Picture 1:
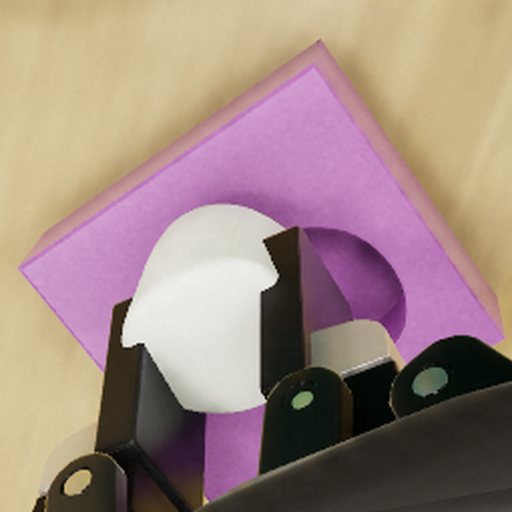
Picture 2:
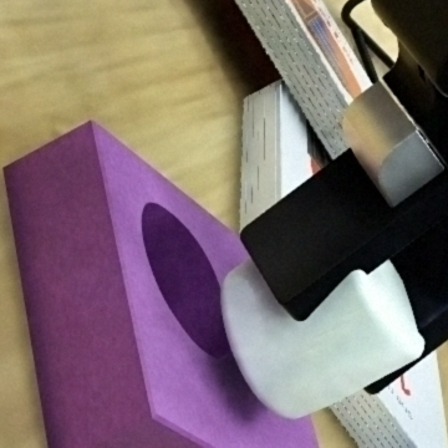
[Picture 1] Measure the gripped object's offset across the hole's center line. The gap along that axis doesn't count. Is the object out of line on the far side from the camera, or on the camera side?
On the camera side, 5.1 mm.
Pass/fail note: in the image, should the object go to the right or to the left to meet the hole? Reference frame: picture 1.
To the right
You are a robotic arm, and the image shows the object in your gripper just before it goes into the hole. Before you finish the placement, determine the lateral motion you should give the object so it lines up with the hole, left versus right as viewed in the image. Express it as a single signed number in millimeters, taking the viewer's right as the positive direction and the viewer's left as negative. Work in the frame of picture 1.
+16.6 mm
